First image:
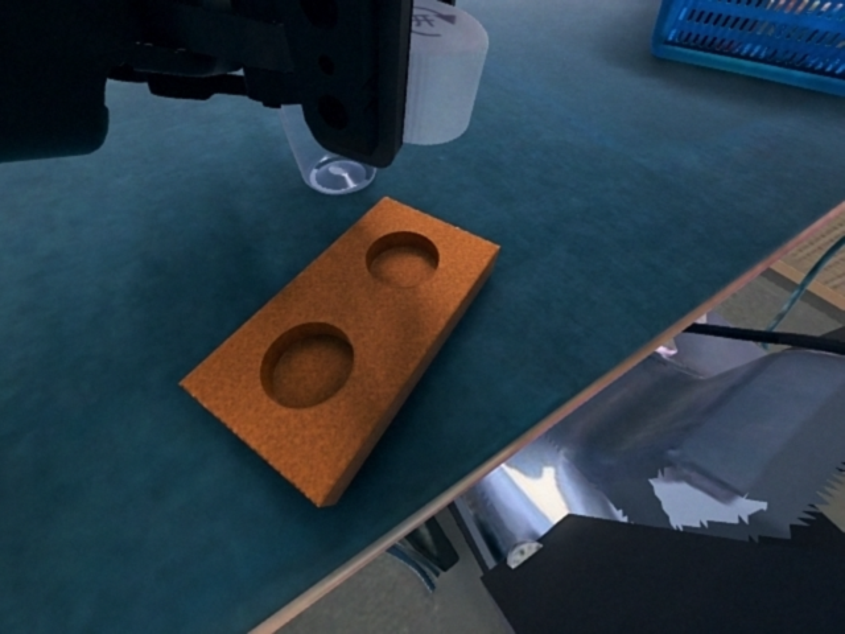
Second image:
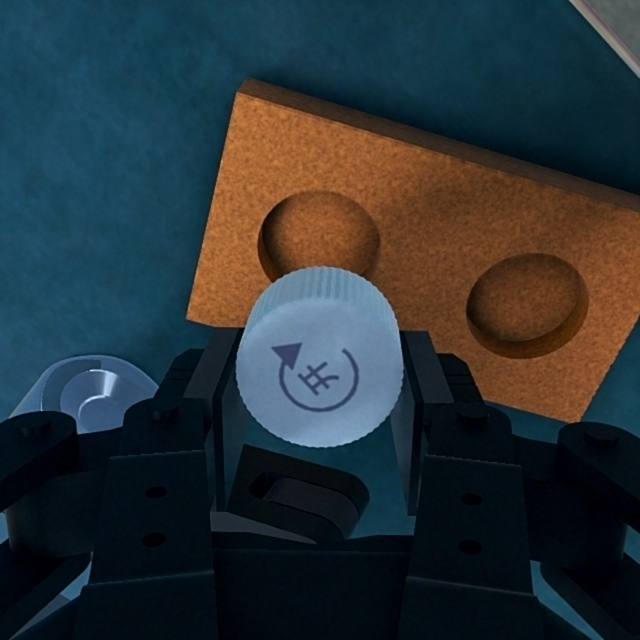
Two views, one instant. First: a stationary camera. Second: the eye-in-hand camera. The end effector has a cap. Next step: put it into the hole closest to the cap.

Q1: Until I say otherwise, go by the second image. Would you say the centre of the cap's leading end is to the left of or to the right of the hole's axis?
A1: Right
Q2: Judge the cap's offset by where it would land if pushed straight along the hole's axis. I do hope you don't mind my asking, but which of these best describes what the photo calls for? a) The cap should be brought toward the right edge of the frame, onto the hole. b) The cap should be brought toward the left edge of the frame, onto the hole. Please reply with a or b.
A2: b
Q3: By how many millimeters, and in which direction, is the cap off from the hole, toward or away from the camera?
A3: 9.6 mm toward the camera
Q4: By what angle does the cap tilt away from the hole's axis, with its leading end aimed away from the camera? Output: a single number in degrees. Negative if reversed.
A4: 9
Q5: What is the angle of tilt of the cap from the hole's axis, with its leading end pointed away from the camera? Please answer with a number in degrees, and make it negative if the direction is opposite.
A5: 9
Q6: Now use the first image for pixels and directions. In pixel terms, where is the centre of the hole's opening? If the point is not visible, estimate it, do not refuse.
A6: (402,257)
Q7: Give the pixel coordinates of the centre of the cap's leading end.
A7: (413,110)
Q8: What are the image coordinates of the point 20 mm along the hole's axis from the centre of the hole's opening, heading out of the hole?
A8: (399,225)
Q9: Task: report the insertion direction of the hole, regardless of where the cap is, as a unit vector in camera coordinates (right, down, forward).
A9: [0.00, 0.51, 0.86]
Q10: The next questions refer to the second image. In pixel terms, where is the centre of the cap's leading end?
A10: (322,339)
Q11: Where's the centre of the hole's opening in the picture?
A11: (318,249)
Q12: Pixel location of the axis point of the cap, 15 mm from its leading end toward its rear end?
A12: (319,368)
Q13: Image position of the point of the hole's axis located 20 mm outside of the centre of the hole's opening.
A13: (314,279)
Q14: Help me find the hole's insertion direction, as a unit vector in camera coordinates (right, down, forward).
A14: [0.05, -0.49, 0.87]
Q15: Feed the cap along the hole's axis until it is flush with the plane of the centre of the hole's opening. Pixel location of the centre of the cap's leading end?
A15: (334,219)
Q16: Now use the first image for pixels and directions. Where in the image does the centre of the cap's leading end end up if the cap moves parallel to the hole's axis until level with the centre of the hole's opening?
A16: (417,268)
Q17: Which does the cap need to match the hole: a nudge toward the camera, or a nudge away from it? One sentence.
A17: It needs a nudge away from the camera.
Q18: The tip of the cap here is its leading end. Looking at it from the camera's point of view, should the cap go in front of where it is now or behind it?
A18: behind
